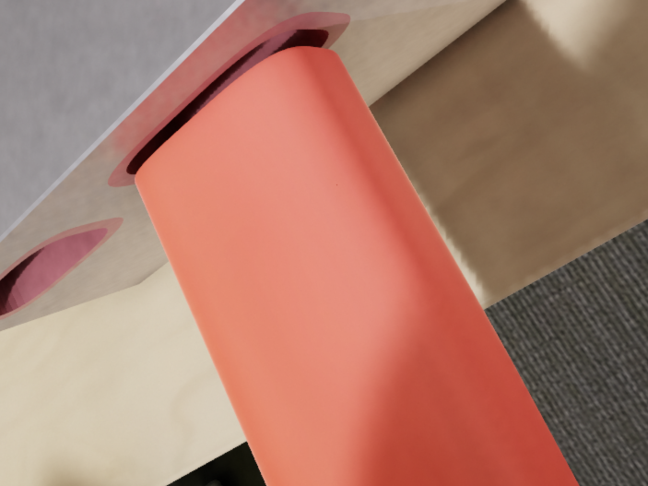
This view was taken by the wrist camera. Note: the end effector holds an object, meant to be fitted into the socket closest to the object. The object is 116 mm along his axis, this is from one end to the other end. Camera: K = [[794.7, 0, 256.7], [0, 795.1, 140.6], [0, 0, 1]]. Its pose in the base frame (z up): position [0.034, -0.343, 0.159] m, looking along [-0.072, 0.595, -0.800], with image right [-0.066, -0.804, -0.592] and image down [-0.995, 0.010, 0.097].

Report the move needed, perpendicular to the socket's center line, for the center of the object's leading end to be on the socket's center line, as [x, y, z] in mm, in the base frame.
[0.0, -0.1, 0.1]
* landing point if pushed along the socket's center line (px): (223, 107)

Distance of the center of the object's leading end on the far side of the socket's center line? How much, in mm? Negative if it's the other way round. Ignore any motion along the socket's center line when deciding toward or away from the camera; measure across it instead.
0.1
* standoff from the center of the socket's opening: 2.6 mm

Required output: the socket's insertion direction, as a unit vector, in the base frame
[0.85, 0.53, 0.00]
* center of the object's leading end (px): (231, 120)
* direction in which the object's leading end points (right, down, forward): [-0.42, -0.84, 0.33]
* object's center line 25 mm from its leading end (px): (299, 259)
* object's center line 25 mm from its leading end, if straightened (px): (309, 257)
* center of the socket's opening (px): (223, 106)

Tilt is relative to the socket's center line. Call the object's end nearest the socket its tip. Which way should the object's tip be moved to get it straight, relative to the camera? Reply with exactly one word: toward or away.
toward

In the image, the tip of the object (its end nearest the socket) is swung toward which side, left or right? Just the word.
right
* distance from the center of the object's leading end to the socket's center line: 0.1 mm
